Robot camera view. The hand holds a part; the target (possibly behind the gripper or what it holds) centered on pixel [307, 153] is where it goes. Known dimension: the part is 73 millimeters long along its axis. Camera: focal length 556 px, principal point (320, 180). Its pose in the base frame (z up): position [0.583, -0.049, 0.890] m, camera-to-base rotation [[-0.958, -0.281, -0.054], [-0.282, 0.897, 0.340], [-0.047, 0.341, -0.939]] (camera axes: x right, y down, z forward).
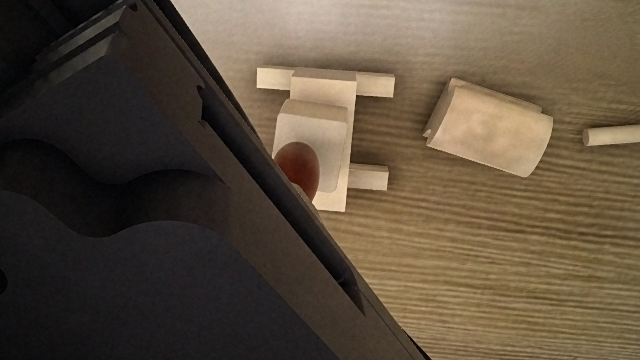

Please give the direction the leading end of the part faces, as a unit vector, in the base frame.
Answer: [0.04, -0.04, -1.00]
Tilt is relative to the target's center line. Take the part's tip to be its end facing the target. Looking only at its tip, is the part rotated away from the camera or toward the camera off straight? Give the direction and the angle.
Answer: Toward the camera, 2°
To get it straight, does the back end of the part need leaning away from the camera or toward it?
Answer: Toward the camera
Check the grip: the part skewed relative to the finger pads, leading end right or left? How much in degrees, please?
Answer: 0 degrees
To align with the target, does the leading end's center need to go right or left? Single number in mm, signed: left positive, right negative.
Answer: -3.4
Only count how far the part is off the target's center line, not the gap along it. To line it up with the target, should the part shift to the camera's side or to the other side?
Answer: the camera's side
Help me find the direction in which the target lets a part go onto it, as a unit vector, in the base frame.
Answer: [0.00, 0.00, -1.00]
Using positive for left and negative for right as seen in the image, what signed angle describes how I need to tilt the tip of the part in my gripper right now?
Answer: -2°
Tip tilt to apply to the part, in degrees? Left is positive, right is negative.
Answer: -2°
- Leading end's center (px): (297, 160)
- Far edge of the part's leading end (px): (292, 179)
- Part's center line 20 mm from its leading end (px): (293, 179)
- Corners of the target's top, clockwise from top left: (278, 111), (348, 122), (335, 194), (268, 183)
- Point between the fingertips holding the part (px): (273, 212)
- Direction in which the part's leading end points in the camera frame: [0.02, -0.38, 0.92]
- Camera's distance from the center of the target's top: 22.3 cm
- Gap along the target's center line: 1.8 mm
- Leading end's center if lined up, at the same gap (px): (307, 155)
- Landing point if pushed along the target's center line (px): (297, 159)
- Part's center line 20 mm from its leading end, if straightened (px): (292, 177)
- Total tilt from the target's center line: 3 degrees
